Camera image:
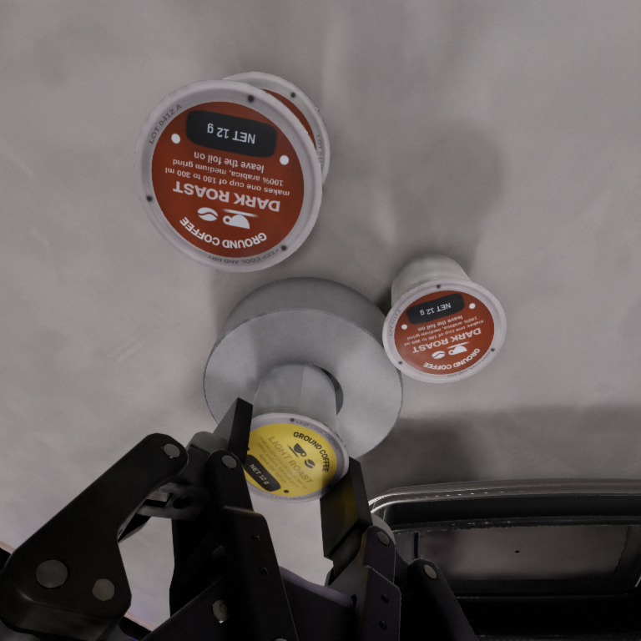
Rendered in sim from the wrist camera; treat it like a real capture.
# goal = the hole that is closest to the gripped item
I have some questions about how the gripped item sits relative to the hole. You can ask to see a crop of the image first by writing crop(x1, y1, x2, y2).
crop(180, 280, 400, 500)
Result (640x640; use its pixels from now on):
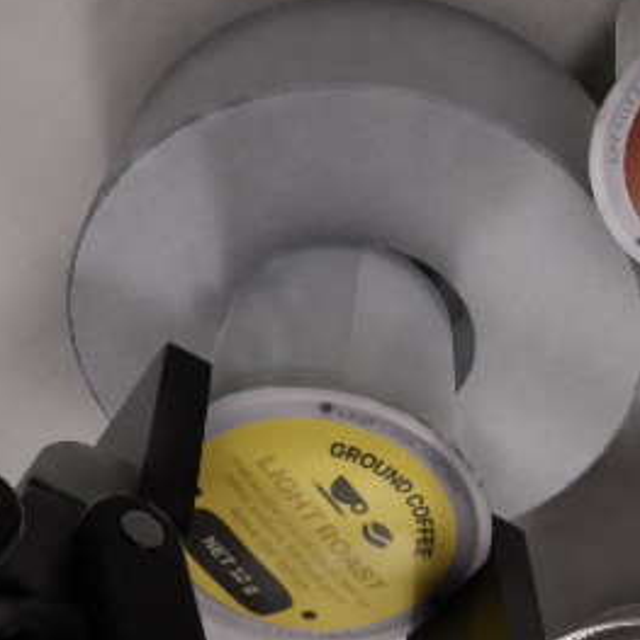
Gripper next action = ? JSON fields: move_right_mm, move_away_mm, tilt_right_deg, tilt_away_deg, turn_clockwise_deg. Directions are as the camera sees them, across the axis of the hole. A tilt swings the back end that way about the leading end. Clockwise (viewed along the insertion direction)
{"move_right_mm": 2.8, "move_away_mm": 3.0, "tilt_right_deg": 0, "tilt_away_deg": 0, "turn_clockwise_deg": 0}
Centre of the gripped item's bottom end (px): (340, 326)
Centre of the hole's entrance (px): (355, 341)
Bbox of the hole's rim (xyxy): [236, 242, 476, 431]
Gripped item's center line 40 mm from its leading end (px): (313, 503)
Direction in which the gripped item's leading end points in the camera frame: [0.05, -0.50, 0.87]
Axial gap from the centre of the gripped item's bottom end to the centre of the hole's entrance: 0.06 cm
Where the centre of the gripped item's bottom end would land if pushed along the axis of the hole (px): (341, 324)
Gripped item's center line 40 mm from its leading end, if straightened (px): (311, 502)
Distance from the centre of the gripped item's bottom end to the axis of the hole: 0.41 cm
